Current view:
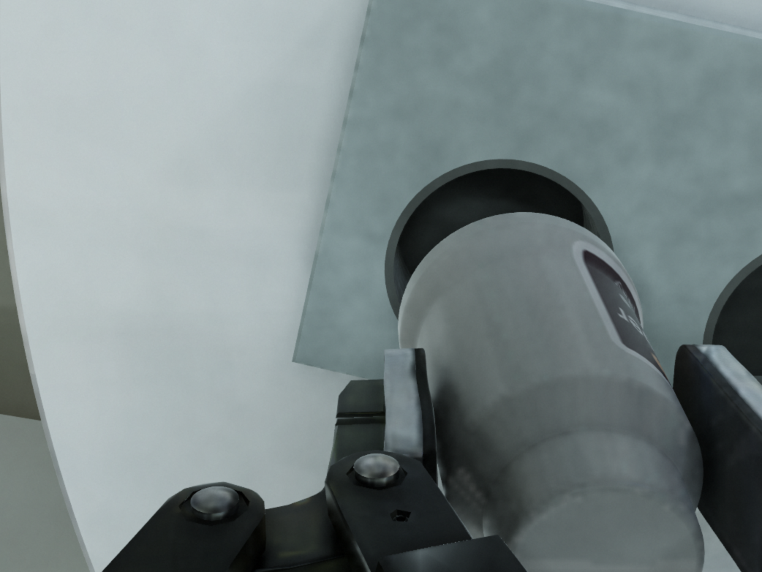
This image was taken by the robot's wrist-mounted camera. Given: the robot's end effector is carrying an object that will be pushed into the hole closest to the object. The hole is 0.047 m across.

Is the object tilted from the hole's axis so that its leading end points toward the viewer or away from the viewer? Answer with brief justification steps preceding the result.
Leading end at (515, 320)
50 mm back along its center line: (565, 473)
If it were straight, that would be at (543, 450)
The difference has a component of 26.6 px away from the viewer
At about 6.09 px/mm, that's 26.6 / 6.09 = 4.4 mm
Its rear end leans asin(4.4 / 50) = 5° that way, so its leading end points toward the viewer
Answer: Toward

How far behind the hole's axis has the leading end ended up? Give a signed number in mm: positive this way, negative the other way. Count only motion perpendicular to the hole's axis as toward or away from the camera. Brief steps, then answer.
Leading end at (515, 320), hole at (498, 270)
Gap along the axis ≈ 30.0 mm
Pushed straight in, it lands at (503, 269)
Its miss has a component of 0.0 px toward the viewer
Scale that way ≈ 4.24 px/mm
Offset = 0.0 / 4.24 = 0.0 mm
Answer: 0.0

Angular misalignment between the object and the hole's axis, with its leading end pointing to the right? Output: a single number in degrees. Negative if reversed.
-3
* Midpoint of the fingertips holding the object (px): (546, 396)
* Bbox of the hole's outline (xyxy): [393, 168, 604, 367]
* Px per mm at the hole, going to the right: 4.5
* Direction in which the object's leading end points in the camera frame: [0.02, -0.36, 0.93]
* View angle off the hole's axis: 20°
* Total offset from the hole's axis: 1.2 mm
